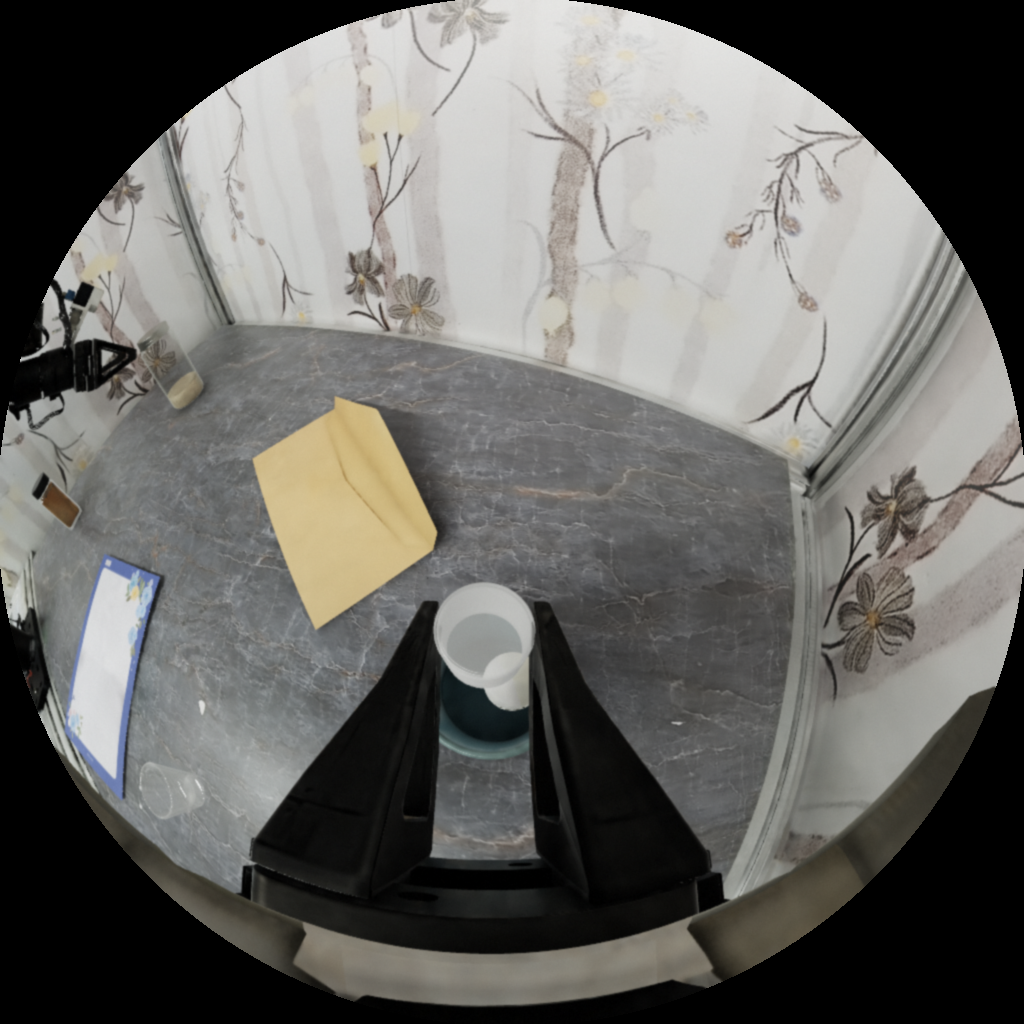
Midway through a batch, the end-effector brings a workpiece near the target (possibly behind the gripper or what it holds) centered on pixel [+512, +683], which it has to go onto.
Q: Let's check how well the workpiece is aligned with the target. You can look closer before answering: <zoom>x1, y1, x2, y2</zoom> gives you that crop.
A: <zoom>390, 590, 550, 750</zoom>
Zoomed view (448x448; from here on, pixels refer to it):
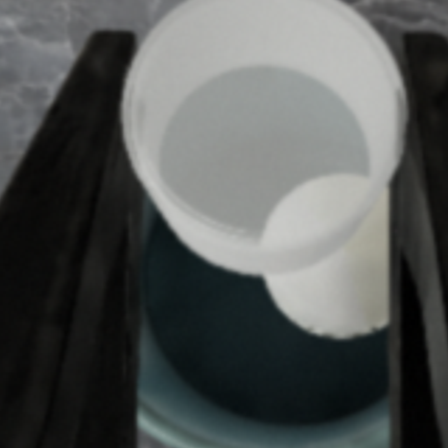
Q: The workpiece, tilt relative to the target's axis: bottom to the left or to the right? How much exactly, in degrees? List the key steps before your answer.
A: Bottom at (264, 165)
20 mm back along its center line: (264, 126)
If it were straight, that would be at (250, 127)
The difference has a component of 13.8 px to the right
At about 10.6 px/mm, that's 13.8 / 10.6 = 1.3 mm
Its rear end leans asin(1.3 / 20) = 4° that way, so its bottom points to the left
So: 4° left
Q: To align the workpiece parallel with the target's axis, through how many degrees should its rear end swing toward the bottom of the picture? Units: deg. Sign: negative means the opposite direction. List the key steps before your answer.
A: Bottom at (264, 165)
20 mm back along its center line: (264, 126)
If it were straight, that would be at (250, 127)
The difference has a component of 1.8 px toward the top of the picture
At about 10.18 px/mm, that's 1.8 / 10.18 = 0.2 mm
Its rear end leans asin(0.2 / 20) = 1° that way, so its bottom points toward the bottom of the picture
So: 1
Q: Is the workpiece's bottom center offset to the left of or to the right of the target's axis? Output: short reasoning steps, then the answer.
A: Bottom at (264, 165), target at (342, 260)
Gap along the axis ≈ 27.0 mm
Pushed straight on, it lands at (276, 199)
Its miss has a component of 65.9 px to the left
Scale that way ≈ 7.3 px/mm
Offset = 65.9 / 7.3 = 9.0 mm
So: Left
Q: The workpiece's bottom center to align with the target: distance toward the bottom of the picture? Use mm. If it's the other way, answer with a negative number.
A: 8.7
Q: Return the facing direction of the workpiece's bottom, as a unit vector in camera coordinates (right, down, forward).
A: [-0.07, 0.54, 0.84]
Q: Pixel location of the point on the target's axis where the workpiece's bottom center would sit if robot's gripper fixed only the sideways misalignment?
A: (344, 240)
